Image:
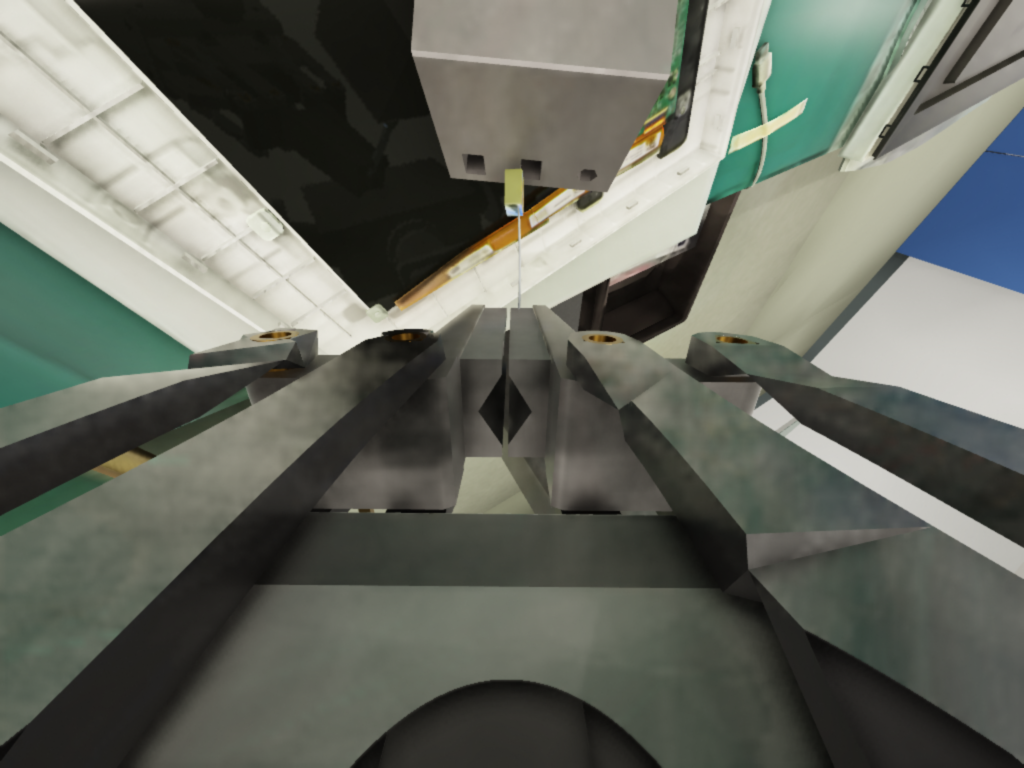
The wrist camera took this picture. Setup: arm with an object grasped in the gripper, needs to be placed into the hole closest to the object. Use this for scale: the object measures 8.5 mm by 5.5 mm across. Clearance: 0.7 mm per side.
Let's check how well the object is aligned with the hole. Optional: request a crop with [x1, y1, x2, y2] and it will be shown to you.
[440, 110, 610, 280]
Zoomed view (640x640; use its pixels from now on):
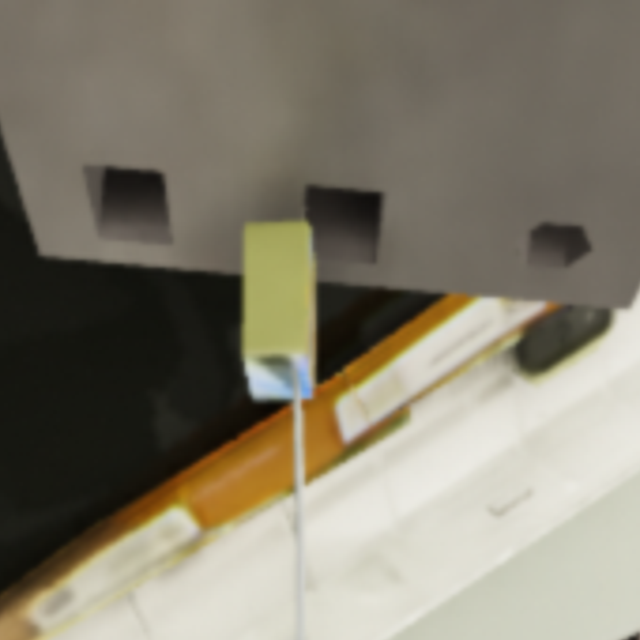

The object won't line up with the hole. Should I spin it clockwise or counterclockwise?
Spin it 6° clockwise.

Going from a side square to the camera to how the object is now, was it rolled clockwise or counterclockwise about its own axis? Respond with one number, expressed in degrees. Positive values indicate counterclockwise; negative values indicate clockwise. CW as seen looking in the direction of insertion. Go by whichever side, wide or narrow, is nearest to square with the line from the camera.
6

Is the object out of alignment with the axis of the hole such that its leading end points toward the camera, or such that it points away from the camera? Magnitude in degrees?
1° toward

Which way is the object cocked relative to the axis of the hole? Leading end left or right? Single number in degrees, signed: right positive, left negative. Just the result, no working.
-4

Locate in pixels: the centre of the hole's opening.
[341, 226]

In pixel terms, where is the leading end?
[281, 246]

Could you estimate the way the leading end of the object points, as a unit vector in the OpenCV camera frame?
[0.01, -1.00, -0.05]

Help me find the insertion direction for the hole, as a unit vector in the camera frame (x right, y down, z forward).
[0.09, -1.00, -0.04]

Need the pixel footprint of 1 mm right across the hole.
11.4

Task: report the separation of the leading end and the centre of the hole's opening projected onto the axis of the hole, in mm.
2.3

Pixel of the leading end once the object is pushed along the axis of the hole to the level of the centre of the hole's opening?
[283, 220]
